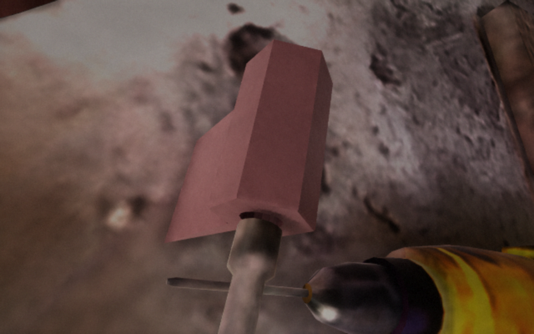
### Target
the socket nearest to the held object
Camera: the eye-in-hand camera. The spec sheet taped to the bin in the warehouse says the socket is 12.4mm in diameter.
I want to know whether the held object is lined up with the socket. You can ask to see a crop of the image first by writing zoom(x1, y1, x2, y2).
zoom(160, 134, 360, 334)
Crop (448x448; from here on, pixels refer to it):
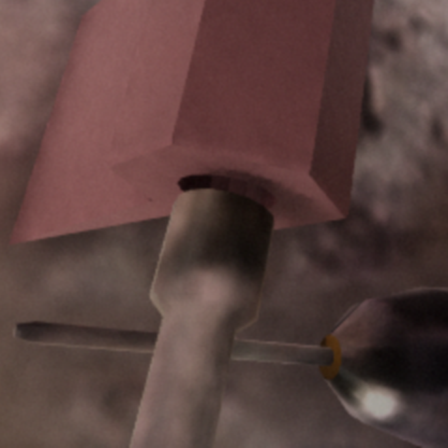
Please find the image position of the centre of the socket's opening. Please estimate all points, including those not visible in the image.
(227, 192)
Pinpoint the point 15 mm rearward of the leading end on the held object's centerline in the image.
(195, 341)
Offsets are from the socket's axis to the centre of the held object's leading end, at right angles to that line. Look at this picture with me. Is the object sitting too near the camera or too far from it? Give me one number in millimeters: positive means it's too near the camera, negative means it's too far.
+5 mm
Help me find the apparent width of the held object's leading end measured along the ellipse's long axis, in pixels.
101
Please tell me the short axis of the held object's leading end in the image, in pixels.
42
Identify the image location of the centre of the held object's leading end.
(224, 213)
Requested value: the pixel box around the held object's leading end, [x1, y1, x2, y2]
[175, 188, 274, 236]
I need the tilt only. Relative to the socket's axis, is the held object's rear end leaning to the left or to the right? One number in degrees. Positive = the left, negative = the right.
1
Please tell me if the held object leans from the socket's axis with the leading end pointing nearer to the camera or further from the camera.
further
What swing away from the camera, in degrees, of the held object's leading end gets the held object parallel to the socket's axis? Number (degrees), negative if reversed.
-9
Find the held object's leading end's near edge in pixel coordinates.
(228, 191)
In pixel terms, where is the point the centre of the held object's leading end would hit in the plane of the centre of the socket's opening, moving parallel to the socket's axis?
(230, 181)
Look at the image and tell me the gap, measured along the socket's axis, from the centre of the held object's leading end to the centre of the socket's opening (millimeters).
4
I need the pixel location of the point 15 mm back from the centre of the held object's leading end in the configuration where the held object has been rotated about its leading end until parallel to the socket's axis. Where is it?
(198, 346)
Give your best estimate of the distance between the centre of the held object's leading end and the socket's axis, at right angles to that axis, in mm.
5
